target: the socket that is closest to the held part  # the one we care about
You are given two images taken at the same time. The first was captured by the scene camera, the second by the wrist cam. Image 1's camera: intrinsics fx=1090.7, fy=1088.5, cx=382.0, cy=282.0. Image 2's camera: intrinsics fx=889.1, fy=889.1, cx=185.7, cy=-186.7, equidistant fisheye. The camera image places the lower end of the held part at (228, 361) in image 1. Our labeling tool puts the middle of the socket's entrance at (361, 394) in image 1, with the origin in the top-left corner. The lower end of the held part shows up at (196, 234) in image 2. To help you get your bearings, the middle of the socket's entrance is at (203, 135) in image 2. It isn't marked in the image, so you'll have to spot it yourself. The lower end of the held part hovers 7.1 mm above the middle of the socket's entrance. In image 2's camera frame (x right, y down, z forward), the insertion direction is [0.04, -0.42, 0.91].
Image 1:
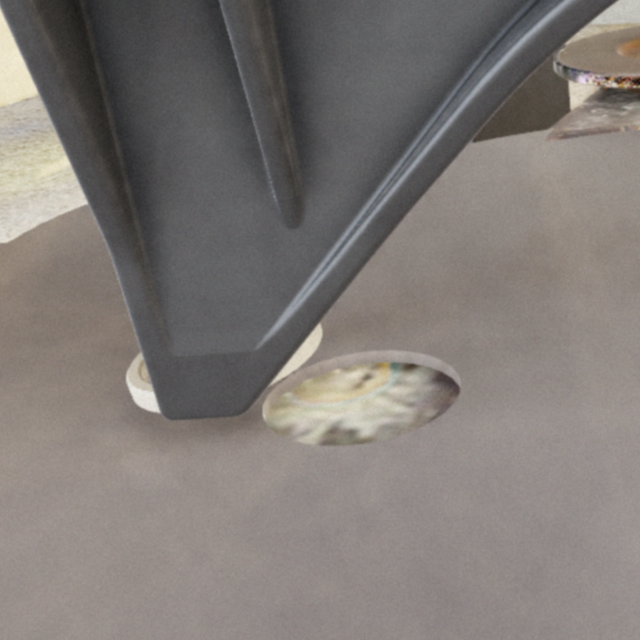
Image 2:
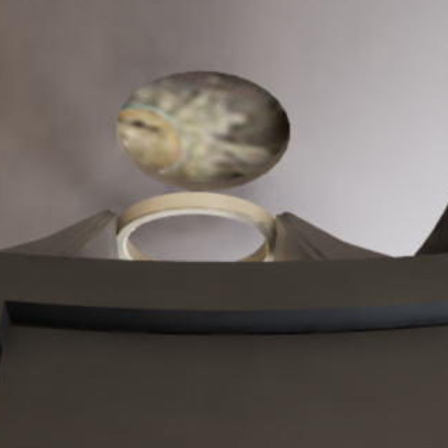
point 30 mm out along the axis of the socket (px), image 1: (330, 209)
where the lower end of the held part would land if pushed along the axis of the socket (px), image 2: (197, 205)
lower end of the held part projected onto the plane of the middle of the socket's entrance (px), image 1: (236, 401)

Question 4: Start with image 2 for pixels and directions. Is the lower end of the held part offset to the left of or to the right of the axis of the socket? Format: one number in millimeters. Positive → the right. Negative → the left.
-0.5

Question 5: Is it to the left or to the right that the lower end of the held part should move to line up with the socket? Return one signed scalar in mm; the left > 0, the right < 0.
-0.5

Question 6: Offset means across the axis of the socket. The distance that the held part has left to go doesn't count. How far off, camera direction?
19.8 mm too far from the camera.

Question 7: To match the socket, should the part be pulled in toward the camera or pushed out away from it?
Pulled in

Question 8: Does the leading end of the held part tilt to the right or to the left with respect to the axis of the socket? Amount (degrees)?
1° left

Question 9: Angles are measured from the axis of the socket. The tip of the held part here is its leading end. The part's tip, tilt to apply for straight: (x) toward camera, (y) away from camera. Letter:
y

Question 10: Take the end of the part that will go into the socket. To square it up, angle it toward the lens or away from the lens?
Away from the lens

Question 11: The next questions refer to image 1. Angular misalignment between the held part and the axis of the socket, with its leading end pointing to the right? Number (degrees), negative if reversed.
8

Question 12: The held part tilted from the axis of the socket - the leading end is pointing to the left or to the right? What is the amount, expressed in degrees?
8° right
